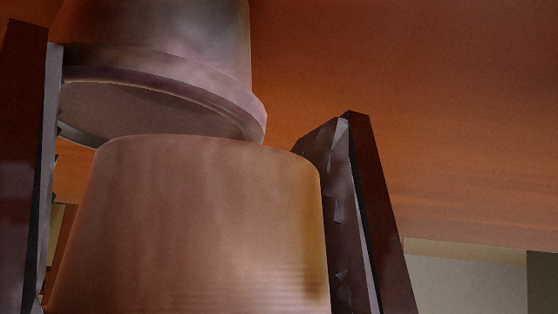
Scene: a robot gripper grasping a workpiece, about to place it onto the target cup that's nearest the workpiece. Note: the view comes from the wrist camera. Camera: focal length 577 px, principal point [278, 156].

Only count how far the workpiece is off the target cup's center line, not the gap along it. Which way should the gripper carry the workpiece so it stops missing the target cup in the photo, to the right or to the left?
It should carry it to the left.
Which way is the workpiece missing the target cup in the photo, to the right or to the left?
It's missing it to the right.
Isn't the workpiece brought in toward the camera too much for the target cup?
Yes
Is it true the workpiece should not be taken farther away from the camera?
No
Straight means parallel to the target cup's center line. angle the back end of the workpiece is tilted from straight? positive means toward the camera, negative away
-6°
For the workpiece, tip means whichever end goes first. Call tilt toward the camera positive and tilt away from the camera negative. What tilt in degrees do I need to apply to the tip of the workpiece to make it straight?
-6°
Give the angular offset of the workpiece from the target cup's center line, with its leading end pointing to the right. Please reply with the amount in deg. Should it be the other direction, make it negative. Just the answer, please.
-3
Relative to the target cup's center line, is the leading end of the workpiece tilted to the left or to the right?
Left
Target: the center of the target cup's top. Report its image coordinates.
[140, 128]
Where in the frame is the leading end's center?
[210, 159]
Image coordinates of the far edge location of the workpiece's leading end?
[200, 175]
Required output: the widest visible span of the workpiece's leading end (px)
225
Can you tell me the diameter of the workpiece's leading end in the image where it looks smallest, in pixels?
42
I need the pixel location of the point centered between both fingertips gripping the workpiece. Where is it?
[196, 108]
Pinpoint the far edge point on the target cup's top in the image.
[140, 161]
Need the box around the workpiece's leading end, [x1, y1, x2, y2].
[96, 131, 320, 178]
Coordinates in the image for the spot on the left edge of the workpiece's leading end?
[96, 146]
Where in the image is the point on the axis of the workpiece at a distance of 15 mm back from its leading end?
[198, 269]
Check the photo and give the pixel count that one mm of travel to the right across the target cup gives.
6.2
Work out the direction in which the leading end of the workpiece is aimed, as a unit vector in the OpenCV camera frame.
[0.08, -0.98, 0.20]
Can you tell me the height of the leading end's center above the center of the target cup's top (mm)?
8.2
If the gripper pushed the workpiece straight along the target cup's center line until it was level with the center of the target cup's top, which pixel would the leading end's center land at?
[218, 104]
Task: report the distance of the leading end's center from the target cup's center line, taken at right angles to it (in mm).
19.8
